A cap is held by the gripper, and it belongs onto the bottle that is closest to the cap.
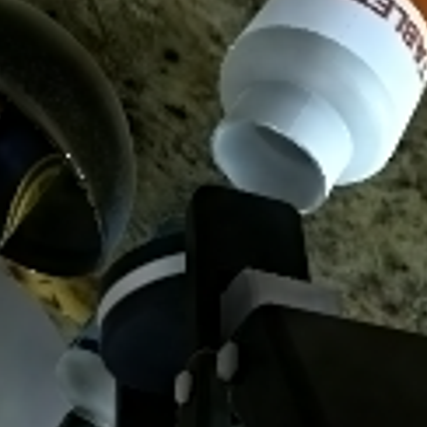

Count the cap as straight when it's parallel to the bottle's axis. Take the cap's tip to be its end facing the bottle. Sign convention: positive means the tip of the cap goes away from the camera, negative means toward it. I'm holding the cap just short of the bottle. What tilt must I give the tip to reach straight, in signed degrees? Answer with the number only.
-19

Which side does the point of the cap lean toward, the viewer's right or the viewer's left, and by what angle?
The viewer's left, 34°

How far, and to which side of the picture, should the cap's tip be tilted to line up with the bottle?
34° to the right

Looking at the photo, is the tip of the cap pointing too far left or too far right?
It's pointing too far left.

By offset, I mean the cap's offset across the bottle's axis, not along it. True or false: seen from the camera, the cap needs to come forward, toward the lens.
False
